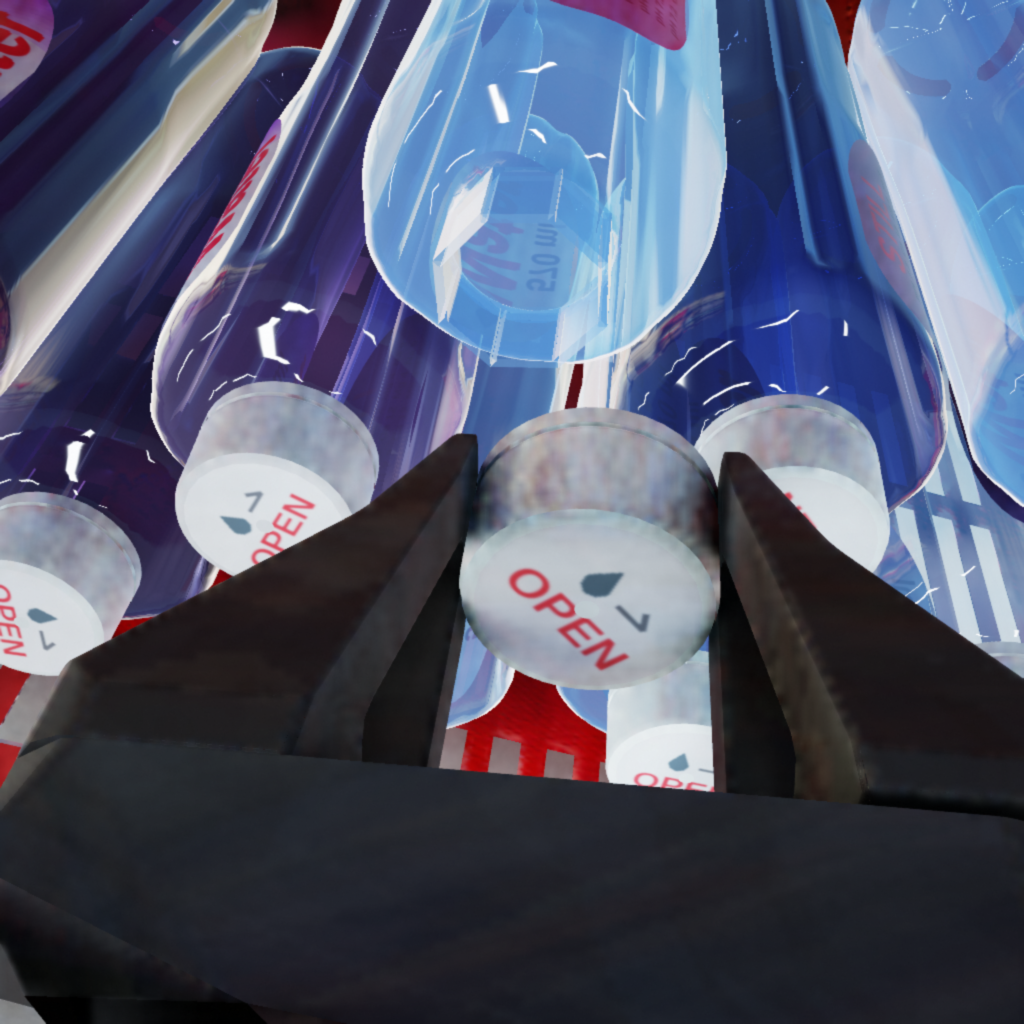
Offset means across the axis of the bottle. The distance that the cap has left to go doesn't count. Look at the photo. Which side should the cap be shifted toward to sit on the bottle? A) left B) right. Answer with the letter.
A
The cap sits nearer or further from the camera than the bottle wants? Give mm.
Further, 13 mm.
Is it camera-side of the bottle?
No.
